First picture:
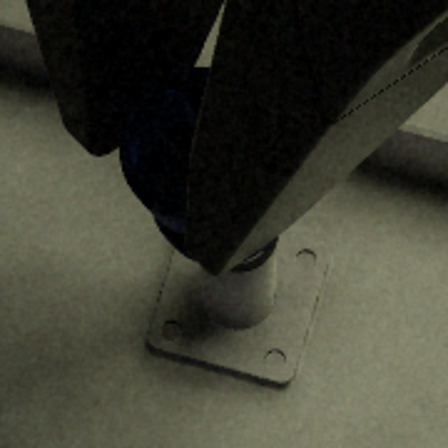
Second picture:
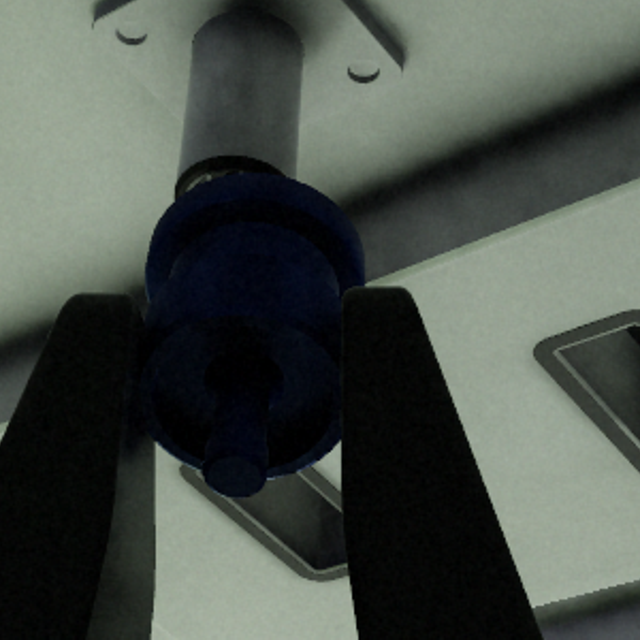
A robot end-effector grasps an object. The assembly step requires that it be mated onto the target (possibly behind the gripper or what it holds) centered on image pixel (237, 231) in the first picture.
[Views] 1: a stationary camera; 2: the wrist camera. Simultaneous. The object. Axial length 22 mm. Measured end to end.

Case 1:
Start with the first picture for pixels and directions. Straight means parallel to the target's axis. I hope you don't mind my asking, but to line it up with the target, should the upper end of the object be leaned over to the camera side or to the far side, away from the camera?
Far side
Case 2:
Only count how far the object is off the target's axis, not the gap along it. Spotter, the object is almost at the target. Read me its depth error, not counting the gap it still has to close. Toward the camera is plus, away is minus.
-1 mm
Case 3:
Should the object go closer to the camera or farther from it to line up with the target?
Closer
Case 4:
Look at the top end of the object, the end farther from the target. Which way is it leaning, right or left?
Left
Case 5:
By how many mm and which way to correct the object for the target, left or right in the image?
1 mm right
